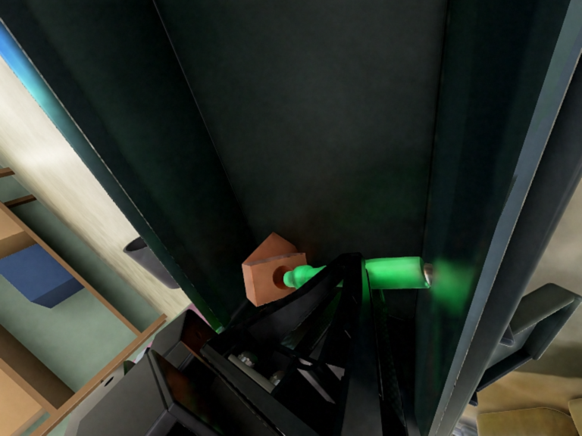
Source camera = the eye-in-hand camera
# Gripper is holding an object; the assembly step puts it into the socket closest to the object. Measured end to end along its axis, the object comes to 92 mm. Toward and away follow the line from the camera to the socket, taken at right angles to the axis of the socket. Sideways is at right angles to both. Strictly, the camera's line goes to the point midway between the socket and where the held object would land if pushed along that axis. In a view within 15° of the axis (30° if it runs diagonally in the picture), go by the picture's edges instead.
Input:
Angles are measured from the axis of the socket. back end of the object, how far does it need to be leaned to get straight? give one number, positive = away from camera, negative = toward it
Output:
-17°

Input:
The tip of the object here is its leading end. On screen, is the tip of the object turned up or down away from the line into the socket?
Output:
down
